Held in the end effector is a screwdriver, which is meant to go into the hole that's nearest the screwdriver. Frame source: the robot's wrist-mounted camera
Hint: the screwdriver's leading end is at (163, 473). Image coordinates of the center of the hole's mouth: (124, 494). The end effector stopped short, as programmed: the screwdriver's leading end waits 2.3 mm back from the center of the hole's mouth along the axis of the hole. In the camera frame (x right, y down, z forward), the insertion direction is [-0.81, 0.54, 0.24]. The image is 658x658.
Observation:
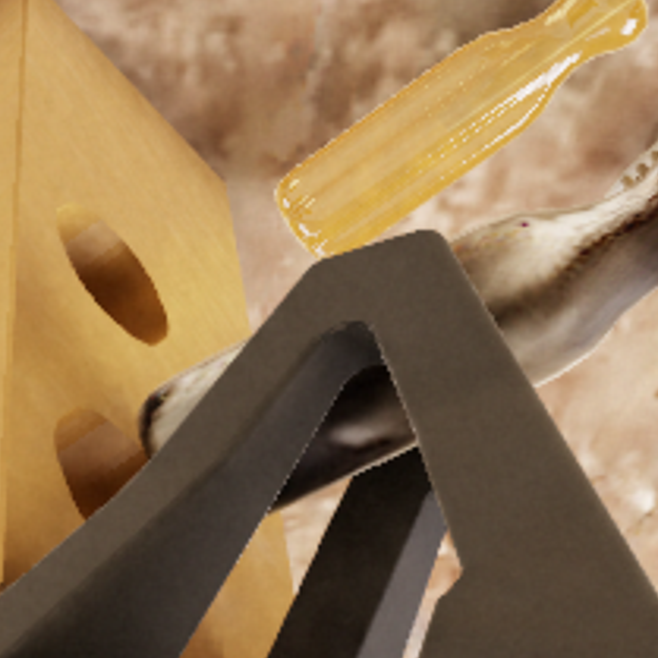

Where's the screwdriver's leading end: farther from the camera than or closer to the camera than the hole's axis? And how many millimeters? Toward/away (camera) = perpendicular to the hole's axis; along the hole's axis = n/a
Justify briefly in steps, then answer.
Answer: Leading end at (163, 473), hole at (124, 494)
Gap along the axis ≈ 2.3 mm
Pushed straight in, it lands at (146, 484)
Its miss has a component of 24.2 px farther from the camera
Scale that way ≈ 4.01 px/mm
Offset = 24.2 / 4.01 = 6.0 mm
Final answer: 6.0 mm farther
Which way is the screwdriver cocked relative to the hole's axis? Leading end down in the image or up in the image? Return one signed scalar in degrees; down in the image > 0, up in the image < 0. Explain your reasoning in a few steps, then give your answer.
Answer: Leading end at (163, 473)
50 mm back along its center line: (591, 258)
If it were straight, that would be at (562, 212)
The difference has a component of 56.0 px down in the image
At about 10.11 px/mm, that's 56.0 / 10.11 = 5.5 mm
Its rear end leans asin(5.5 / 50) = 6° that way, so its leading end points up in the image
Final answer: -6
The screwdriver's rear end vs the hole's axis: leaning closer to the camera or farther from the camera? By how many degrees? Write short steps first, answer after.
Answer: If it were straight, the screwdriver would be seen about 67° from end-on
It's seen about 72° from end-on
Its rear end leans 72 - 67 = 5° farther from the camera, so its leading end points closer to the camera
Final answer: 5° farther
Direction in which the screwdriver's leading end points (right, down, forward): [-0.88, 0.45, 0.16]
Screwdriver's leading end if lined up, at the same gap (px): (142, 483)
